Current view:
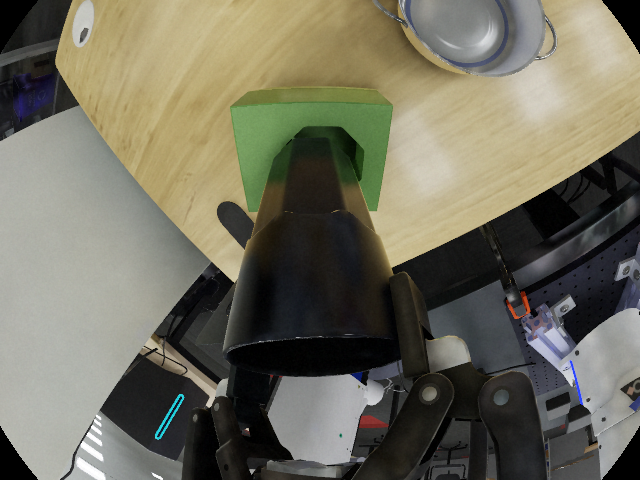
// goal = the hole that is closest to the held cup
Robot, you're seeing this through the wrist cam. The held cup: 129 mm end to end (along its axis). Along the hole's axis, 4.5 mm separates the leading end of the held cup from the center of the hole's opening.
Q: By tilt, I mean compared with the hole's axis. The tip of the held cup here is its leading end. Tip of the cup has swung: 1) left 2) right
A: 1

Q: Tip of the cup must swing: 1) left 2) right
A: 2

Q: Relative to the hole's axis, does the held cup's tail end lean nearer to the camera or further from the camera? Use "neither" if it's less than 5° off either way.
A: Further

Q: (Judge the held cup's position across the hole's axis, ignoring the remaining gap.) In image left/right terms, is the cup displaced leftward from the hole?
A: Yes

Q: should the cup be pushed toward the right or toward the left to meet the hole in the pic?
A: toward the right
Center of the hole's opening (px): (322, 164)
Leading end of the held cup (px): (311, 168)
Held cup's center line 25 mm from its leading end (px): (312, 191)
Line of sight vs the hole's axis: 27°
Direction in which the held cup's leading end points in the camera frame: [-0.05, -0.78, 0.63]
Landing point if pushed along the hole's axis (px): (311, 166)
